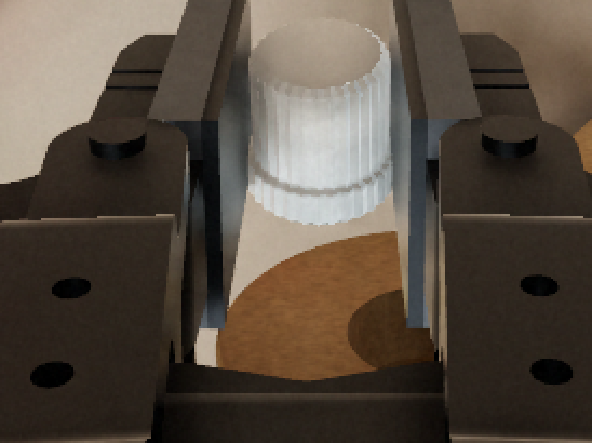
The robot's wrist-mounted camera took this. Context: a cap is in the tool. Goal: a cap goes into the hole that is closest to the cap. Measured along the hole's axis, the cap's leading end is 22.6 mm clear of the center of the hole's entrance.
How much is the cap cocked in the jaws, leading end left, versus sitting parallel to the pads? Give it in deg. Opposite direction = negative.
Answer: 0

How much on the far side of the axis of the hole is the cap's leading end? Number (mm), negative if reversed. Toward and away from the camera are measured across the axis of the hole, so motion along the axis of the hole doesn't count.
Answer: -3.4

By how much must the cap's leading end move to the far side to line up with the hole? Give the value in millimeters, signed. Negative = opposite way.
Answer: 3.4

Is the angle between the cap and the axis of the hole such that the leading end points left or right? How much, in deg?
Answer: left, 1 degree

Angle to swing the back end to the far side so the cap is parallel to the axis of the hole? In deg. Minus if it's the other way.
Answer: 14

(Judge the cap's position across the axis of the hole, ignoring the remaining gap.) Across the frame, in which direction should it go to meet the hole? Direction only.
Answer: right

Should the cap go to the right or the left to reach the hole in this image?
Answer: The right

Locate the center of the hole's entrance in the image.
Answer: (434, 331)

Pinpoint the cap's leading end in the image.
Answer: (321, 177)

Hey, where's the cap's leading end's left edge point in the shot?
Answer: (244, 176)

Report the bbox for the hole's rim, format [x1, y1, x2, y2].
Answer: [347, 285, 521, 382]

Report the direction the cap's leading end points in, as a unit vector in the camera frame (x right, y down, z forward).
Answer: [-0.01, 0.88, 0.48]

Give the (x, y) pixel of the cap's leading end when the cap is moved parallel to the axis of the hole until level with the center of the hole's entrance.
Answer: (323, 346)

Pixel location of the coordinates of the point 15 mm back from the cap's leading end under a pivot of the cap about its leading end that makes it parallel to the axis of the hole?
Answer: (320, 59)

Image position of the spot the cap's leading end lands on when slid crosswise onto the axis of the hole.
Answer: (435, 165)
